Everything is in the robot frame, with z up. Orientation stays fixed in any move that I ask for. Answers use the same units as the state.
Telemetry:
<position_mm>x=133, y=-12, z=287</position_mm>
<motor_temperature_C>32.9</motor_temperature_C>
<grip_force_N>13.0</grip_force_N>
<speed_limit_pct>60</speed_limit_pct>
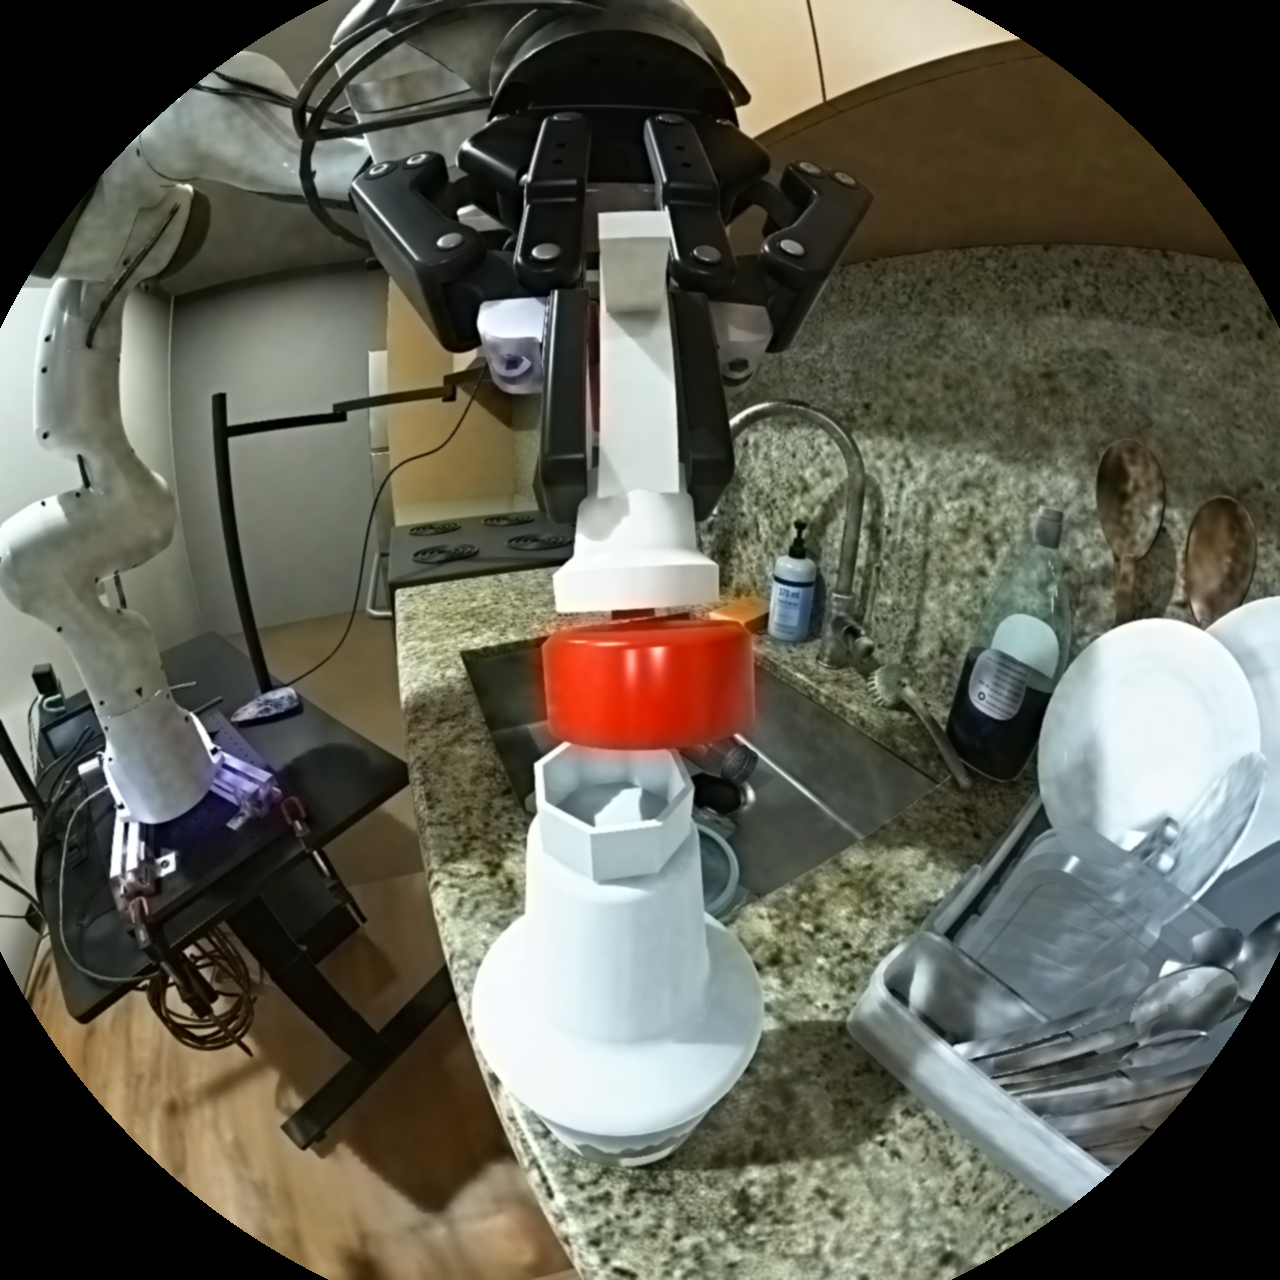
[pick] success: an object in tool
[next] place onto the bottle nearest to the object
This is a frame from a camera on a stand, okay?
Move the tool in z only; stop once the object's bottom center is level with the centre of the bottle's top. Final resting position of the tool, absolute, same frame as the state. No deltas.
x=133, y=-12, z=277
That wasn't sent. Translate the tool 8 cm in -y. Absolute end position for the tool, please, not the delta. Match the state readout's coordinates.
x=133, y=-92, z=287
